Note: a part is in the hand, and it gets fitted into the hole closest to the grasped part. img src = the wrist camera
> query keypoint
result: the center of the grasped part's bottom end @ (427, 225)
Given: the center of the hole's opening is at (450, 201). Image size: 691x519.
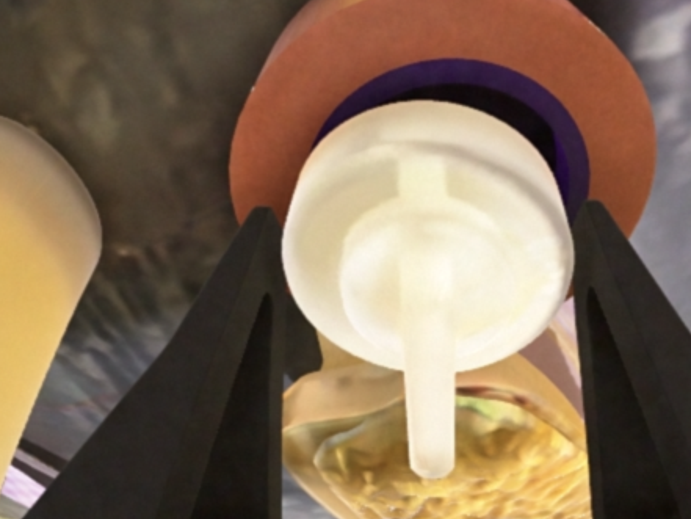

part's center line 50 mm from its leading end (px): (430, 446)
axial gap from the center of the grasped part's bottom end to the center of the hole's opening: 13 mm
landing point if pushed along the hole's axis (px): (423, 189)
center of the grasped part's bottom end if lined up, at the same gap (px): (457, 238)
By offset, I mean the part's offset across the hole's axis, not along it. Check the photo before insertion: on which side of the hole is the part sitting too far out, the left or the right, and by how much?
The left, 6 mm
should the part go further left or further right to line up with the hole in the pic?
further right
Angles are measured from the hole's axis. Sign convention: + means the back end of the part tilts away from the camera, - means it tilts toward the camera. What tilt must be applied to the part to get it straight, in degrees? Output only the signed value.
+2
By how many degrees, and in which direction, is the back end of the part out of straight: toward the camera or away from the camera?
2°, toward the camera
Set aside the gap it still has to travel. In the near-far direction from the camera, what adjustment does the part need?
Move it farther from the camera.
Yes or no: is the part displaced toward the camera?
Yes
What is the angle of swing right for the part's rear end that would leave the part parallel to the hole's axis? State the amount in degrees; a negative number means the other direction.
+4
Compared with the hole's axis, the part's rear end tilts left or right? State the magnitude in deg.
left, 4°
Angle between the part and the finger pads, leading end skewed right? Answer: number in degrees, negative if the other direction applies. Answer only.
0
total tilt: 4°
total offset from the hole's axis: 7 mm
